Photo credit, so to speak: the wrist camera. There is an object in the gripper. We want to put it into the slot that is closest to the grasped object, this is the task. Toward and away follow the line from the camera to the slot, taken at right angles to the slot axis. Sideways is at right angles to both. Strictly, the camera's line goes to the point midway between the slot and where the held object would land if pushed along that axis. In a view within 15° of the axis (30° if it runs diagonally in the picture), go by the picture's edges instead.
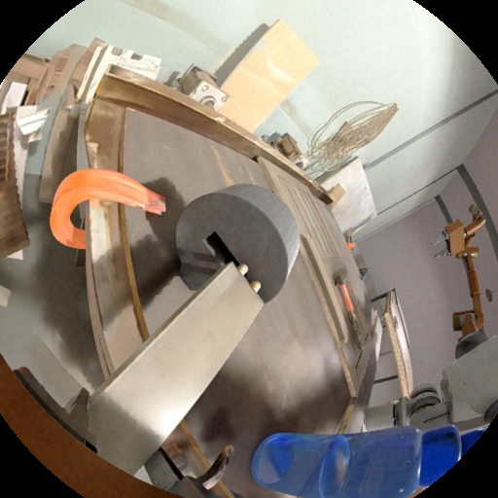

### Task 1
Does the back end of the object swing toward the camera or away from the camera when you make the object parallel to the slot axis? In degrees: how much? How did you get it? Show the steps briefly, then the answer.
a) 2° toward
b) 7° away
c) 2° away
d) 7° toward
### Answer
If it were straight, the object would be seen about 40° from end-on
It's seen about 47° from end-on
Its back end leans 47 - 40 = 7° away from the camera, so its leading end points toward the camera
So: d
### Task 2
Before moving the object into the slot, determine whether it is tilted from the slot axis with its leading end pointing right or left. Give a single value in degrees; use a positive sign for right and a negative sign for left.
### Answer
1
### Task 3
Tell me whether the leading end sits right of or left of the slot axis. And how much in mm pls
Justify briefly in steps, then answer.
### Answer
Leading end at (250, 275), slot at (224, 257)
Gap along the axis ≈ 2.4 mm
Pushed straight in, it lands at (251, 274)
Its miss has a component of 31.6 px right
Scale that way ≈ 1.09 px/mm
Offset = 31.6 / 1.09 = 29.0 mm
So: Right, 29.0 mm
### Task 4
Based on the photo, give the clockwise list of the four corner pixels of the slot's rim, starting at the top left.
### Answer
(202, 240), (215, 230), (247, 275), (233, 282)
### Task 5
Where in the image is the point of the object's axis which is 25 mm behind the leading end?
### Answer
(236, 293)
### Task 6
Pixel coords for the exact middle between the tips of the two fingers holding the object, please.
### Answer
(116, 430)
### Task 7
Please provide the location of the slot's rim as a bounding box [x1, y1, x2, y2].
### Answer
[202, 230, 247, 282]
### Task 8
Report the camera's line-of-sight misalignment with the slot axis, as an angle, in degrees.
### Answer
41°
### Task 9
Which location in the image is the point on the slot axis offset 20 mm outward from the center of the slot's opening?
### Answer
(213, 268)
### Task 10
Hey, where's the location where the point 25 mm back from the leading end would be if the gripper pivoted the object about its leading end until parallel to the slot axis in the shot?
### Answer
(238, 291)
